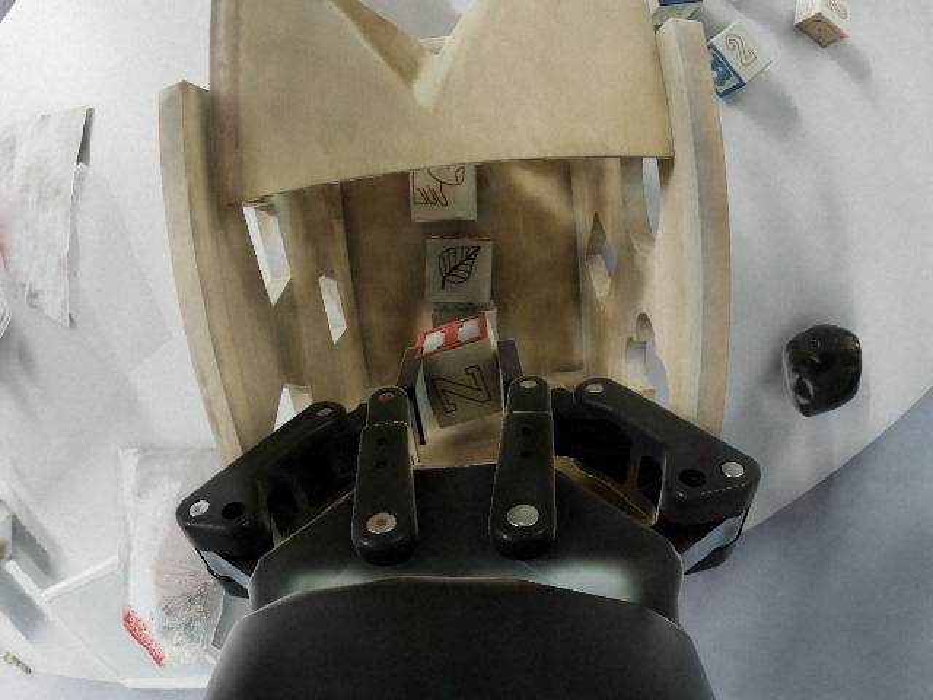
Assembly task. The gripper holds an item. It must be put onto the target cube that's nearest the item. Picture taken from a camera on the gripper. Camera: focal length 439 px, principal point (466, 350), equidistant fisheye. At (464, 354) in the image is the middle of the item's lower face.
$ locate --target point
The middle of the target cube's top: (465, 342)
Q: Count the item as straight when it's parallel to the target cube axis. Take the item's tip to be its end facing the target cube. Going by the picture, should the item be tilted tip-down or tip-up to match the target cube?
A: tip-down

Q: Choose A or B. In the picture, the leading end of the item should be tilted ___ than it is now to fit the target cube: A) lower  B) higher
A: A

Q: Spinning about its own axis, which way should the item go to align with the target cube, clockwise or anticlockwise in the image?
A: It should go clockwise.

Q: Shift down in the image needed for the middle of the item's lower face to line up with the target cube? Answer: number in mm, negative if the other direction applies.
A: -0.3
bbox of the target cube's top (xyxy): [430, 309, 499, 374]
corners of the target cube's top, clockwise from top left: (430, 312), (497, 309), (499, 371), (435, 374)
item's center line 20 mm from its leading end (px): (463, 374)
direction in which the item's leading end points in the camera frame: [0.01, -0.38, 0.92]
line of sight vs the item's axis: 22.9°
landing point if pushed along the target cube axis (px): (465, 343)
